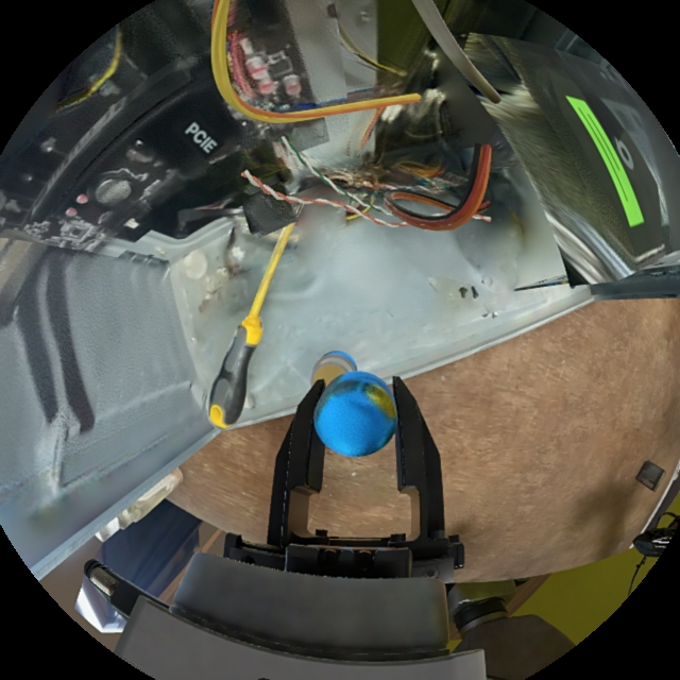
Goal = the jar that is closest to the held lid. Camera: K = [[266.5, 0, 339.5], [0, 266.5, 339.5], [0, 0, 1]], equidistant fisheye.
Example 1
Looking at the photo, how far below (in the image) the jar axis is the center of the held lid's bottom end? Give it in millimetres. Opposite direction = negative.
-2.1
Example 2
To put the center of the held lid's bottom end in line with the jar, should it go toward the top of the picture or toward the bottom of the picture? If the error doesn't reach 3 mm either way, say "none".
none
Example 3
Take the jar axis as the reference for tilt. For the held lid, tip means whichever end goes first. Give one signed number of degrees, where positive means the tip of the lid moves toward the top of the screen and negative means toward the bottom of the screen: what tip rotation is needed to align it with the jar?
-3.6
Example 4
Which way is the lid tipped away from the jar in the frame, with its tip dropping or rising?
rising
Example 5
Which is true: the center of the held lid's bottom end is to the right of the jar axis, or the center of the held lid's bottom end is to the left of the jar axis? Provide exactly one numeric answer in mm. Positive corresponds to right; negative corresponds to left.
18.5
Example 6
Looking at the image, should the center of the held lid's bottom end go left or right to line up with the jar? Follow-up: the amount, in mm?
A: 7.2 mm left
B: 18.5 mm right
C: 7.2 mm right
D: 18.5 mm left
D
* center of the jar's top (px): (331, 382)
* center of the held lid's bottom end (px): (357, 405)
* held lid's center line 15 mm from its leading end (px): (355, 420)
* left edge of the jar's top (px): (310, 381)
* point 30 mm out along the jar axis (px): (324, 395)
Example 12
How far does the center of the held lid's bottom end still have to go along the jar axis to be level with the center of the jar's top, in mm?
Can't tell exactly from this far: about 35 to 53 mm. A closer look would help.
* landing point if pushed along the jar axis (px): (359, 379)
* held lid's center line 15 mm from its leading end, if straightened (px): (356, 417)
